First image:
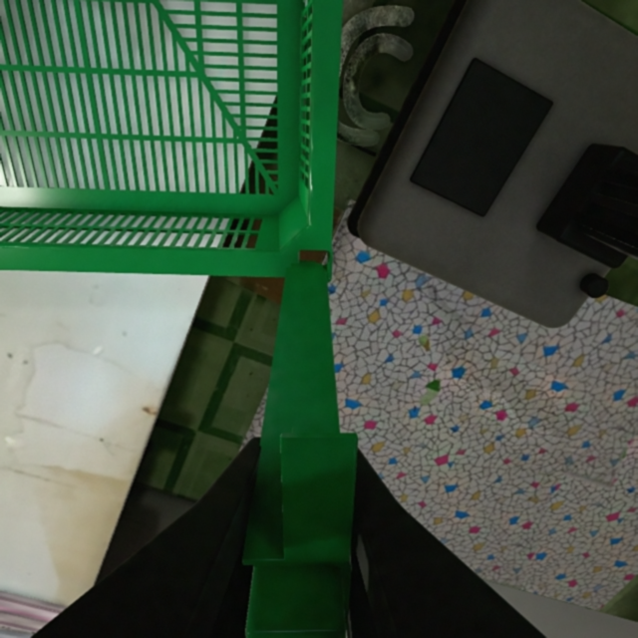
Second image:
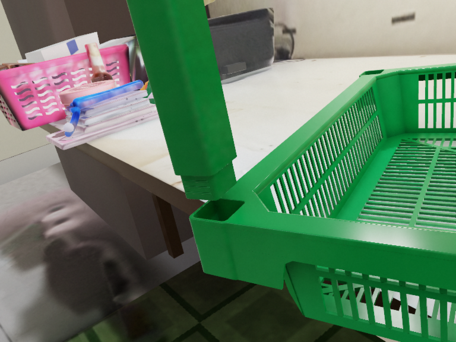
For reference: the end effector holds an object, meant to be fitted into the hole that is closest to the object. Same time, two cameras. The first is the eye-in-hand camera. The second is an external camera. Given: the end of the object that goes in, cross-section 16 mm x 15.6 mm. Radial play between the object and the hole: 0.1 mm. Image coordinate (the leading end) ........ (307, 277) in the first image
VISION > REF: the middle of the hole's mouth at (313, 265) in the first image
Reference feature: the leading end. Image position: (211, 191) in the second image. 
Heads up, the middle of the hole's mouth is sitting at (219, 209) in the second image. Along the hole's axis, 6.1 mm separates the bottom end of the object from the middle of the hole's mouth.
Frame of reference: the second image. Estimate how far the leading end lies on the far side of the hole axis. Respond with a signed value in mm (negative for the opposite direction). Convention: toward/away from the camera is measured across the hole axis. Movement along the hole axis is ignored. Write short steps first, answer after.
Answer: The second image: leading end at (211, 191), hole at (219, 209)
The first image: leading end at (307, 277), hole at (313, 265)
Let g be the gap along the axis, d the offset away from the second image's camera, and s the offset to the right in the second image
s ≈ -1.4 mm
In the second image it looks 7.9 mm out along the axis: 0.9 g + 0.44 d = 7.9
In the first image it looks -3.4 mm across the axis (right is positive): -0.79 d - 0.61 s = -3.4
Solving: g = 6.1 mm, d = 5.4 mm
Answer: 5.4
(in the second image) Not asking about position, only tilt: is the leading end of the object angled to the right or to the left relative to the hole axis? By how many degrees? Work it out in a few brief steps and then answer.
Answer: Leading end at (211, 191)
50 mm back along its center line: (180, 67)
If it were straight, that would be at (182, 66)
The difference has a component of 2.1 px to the left
At about 2.78 px/mm, that's 2.1 / 2.78 = 0.8 mm
Its tail end leans asin(0.8 / 50) = 1° that way, so its leading end points to the right
Answer: Right, 1 deg
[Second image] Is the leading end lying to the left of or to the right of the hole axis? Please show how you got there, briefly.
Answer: Leading end at (211, 191), hole at (219, 209)
Gap along the axis ≈ 6.1 mm
Pushed straight in, it lands at (214, 204)
Its miss has a component of 3.5 px to the left
Scale that way ≈ 2.48 px/mm
Offset = 3.5 / 2.48 = 1.4 mm
Answer: Left
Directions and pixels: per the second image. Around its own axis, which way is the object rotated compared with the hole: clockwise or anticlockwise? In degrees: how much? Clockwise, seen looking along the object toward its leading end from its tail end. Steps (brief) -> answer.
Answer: Across its leading end, its midline runs from (195, 190) to (227, 192)
Matched to the hole, that would run from (196, 190) to (227, 192)
So it's rolled about 1° anticlockwise
Answer: Anticlockwise, 1 deg
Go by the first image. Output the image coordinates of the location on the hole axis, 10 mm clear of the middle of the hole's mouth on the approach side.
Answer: (313, 271)
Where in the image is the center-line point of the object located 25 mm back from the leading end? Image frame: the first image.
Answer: (306, 297)
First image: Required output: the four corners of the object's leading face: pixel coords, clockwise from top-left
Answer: (291, 262), (322, 263), (322, 292), (291, 291)
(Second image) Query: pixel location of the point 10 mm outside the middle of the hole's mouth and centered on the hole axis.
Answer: (213, 186)
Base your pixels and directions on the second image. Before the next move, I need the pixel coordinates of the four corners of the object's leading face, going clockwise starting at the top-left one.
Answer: (184, 198), (206, 182), (237, 183), (217, 201)
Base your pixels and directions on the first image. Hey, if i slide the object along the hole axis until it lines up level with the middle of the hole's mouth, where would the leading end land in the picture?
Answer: (307, 273)
